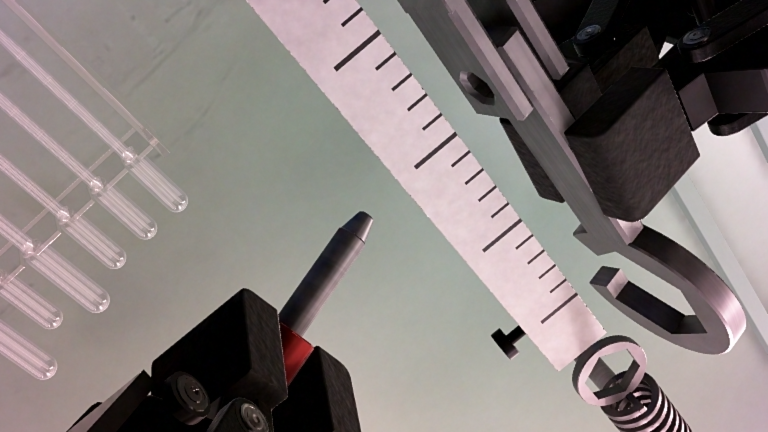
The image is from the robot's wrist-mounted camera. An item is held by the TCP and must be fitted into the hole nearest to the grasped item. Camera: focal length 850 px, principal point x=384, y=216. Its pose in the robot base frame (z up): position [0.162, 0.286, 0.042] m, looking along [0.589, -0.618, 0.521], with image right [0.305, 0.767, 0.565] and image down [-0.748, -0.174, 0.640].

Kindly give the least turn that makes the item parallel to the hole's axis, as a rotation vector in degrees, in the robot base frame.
[3, -6, 2]

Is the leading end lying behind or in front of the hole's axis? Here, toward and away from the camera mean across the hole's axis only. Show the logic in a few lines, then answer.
Leading end at x=367, y=215, hole at x=477, y=88
Gap along the axis ≈ 24.8 mm
Pushed straight in, it lands at x=464, y=106
Its miss has a component of 22.5 px away from the viewer
Scale that way ≈ 2.56 px/mm
Offset = 22.5 / 2.56 = 8.8 mm
Answer: Behind

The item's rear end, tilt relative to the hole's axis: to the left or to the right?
Right

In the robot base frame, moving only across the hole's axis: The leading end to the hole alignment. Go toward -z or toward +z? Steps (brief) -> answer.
Move to the right ≈ -0.4 mm, along [-0.26, 0.44, 0.86]
Move away from the viewer ≈ -8.8 mm, along [0.39, -0.76, 0.51]
z: -0.4 × 0.86 + -8.8 × 0.51 = -4.8 mm
Answer: -z

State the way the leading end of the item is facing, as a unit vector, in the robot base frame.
[0.90, 0.43, -0.09]

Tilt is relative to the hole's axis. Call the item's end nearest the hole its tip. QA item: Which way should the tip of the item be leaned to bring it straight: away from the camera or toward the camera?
The tip should be leaned 2° away from the camera.

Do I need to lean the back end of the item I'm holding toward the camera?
Yes.
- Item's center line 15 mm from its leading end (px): x=312, y=292
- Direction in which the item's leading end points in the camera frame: [0.56, -0.80, 0.21]
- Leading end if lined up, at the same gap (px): x=374, y=202
